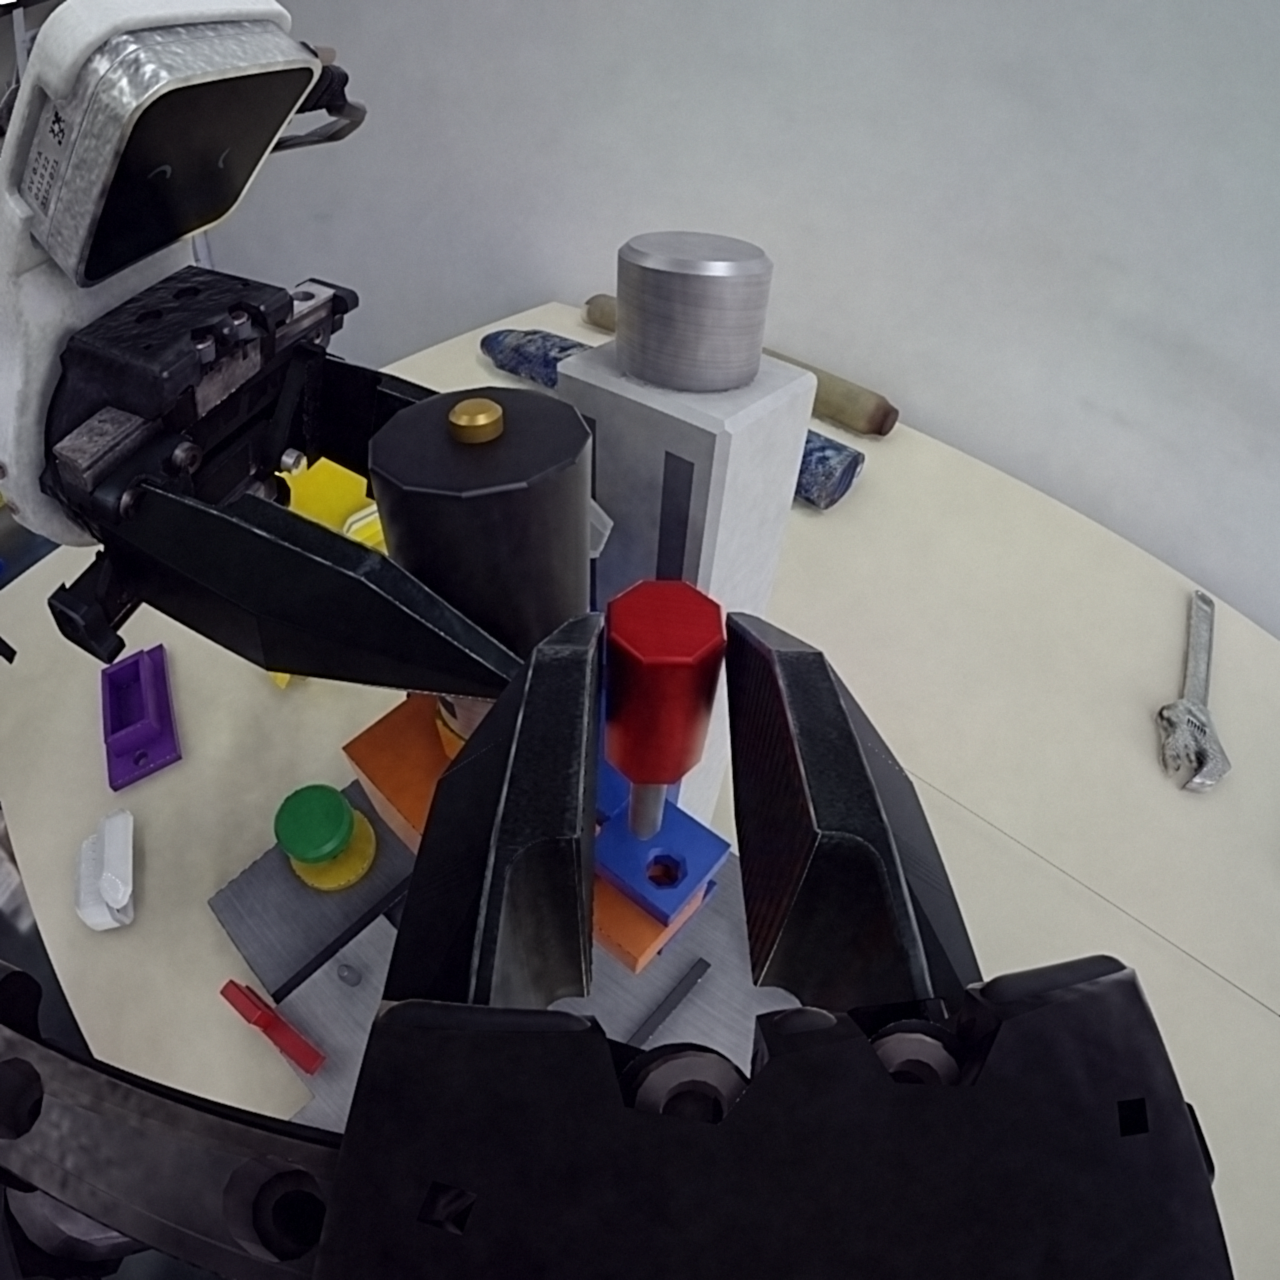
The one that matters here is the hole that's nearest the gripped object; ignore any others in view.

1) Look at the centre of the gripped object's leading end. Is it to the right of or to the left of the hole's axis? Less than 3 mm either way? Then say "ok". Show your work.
Leading end at [643, 834], hole at [664, 868]
Gap along the axis ≈ 9.9 mm
Pushed straight in, it lands at [641, 854]
Its miss has a component of 24.8 px to the left
Scale that way ≈ 4.69 px/mm
Offset = 24.8 / 4.69 = 5.3 mm
=> left

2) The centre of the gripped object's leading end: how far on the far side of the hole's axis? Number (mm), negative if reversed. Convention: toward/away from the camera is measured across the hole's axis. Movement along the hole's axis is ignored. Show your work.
Leading end at [643, 834], hole at [664, 868]
Gap along the axis ≈ 9.9 mm
Pushed straight in, it lands at [641, 854]
Its miss has a component of 10.3 px further from the camera
Scale that way ≈ 4.22 px/mm
Offset = 10.3 / 4.22 = 2.4 mm
=> 2.4

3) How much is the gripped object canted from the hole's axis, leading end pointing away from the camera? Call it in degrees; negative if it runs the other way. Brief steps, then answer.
Leading end at [643, 834]
50 mm back along its center line: [659, 681]
If it were straight, that would be at [658, 677]
The difference has a component of 3.1 px nearer to the camera
At about 5.5 px/mm, that's 3.1 / 5.5 = 0.6 mm
Its back end leans asin(0.6 / 50) = 1° that way, so its leading end points further from the camera
=> 1

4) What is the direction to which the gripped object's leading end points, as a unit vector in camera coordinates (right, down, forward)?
[-0.04, 0.67, 0.74]

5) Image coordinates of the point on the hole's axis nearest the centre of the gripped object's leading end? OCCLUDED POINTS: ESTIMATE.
[667, 849]
